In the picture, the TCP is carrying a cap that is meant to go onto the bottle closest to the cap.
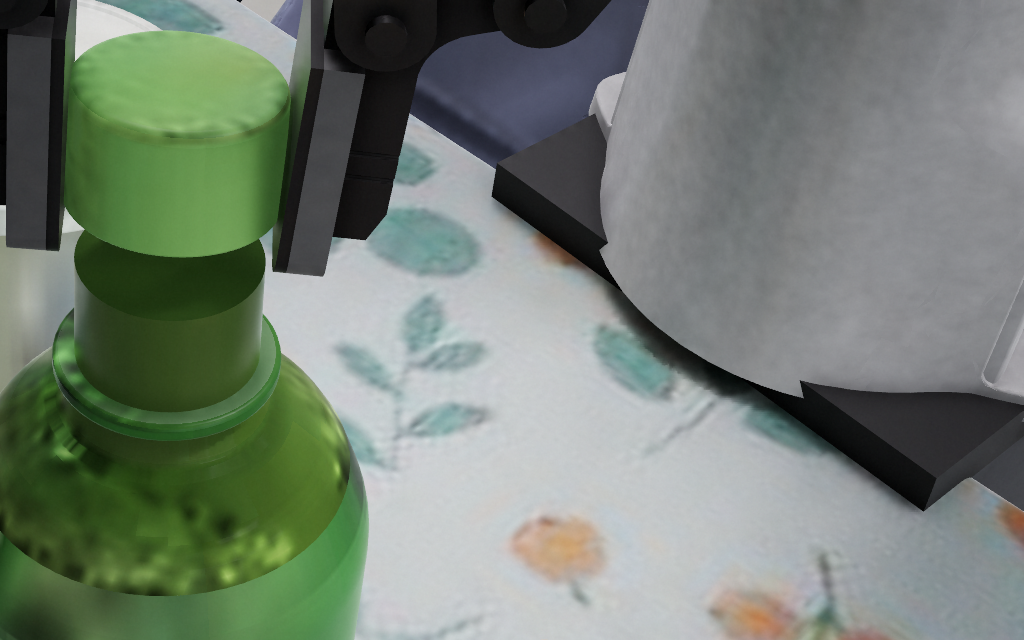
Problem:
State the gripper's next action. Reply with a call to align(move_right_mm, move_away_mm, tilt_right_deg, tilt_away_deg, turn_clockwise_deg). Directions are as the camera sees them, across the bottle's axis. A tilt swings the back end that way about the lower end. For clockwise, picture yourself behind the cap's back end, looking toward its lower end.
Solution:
align(0.0, 0.1, -1, -6, 0)

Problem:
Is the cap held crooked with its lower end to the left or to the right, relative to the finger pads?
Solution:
Right

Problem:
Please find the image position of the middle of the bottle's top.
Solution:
(170, 257)

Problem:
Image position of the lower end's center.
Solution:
(173, 196)

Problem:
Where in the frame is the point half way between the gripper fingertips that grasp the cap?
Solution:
(172, 181)

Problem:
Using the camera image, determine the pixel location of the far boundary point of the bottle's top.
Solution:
(172, 197)

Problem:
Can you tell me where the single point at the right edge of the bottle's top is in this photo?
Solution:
(266, 261)

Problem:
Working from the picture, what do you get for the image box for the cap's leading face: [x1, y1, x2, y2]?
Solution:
[61, 139, 282, 258]

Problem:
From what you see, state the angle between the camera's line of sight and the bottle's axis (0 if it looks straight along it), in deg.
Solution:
50 deg

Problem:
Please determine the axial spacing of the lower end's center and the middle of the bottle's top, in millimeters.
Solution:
10.7 mm

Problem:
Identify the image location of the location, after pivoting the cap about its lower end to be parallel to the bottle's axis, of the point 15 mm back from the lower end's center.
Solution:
(176, 106)

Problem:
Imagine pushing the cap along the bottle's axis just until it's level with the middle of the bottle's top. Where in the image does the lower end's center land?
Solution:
(170, 257)
